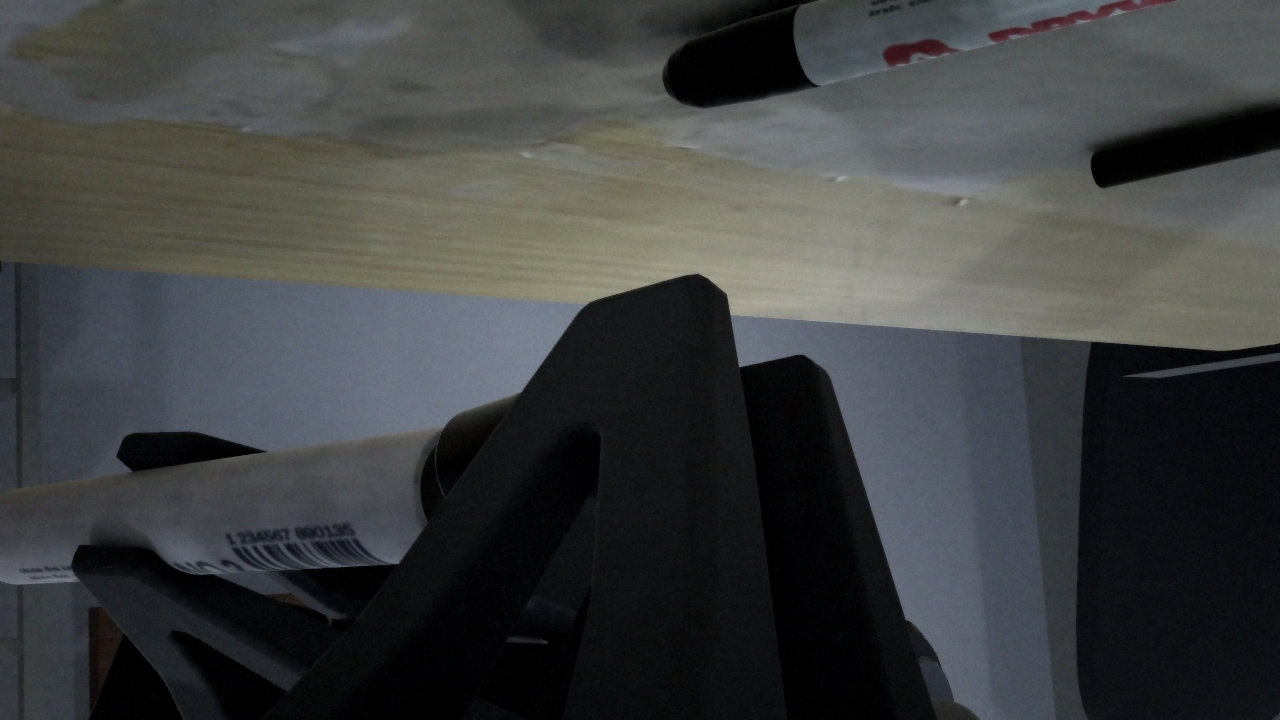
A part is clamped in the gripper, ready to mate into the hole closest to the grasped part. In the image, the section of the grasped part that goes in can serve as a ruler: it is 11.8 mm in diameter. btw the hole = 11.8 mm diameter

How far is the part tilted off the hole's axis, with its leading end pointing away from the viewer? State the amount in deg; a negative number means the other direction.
0
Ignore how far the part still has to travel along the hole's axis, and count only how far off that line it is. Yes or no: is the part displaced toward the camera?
Yes
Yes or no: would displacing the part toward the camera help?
No
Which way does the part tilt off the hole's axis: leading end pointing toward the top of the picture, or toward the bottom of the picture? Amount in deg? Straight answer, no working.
down, 6°
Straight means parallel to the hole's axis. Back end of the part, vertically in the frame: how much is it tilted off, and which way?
6°, up
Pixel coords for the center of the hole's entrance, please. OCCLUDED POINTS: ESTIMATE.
(467, 491)
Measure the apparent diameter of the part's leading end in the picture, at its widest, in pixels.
120 px
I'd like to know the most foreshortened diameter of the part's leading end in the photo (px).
88 px
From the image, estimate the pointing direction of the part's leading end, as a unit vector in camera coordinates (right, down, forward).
[-0.73, 0.23, 0.64]
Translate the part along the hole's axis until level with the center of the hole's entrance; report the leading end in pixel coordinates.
(435, 474)
